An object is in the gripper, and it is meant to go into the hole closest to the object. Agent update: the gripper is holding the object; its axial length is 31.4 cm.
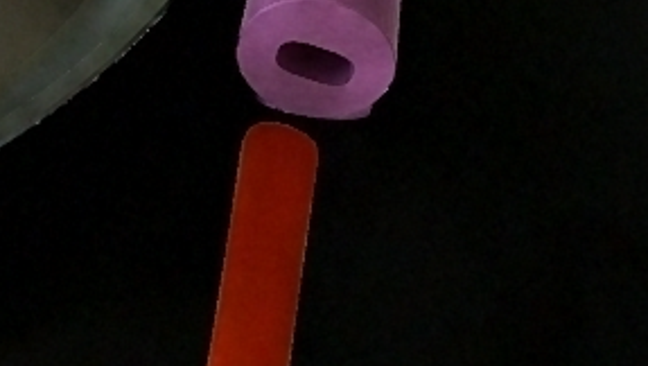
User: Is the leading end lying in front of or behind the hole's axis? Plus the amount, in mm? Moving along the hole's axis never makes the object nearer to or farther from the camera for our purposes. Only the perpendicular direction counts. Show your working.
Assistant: Leading end at [283, 130], hole at [315, 64]
Gap along the axis ≈ 14.3 mm
Pushed straight in, it lands at [291, 82]
Its miss has a component of 22.1 px away from the viewer
Scale that way ≈ 3.21 px/mm
Offset = 22.1 / 3.21 = 6.9 mm
Final answer: 6.9 mm behind

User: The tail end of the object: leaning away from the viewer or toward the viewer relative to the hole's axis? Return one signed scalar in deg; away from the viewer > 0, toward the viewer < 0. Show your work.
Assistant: If it were straight, the object would be seen about 50° from end-on
It's seen about 51° from end-on
Its tail end leans 51 - 50 = 1° away from the viewer, so its leading end points toward the viewer
Final answer: 1
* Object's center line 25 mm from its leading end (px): [268, 226]
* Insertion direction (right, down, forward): [0.12, -0.84, 0.54]
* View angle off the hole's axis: 45°
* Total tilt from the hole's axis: 1°
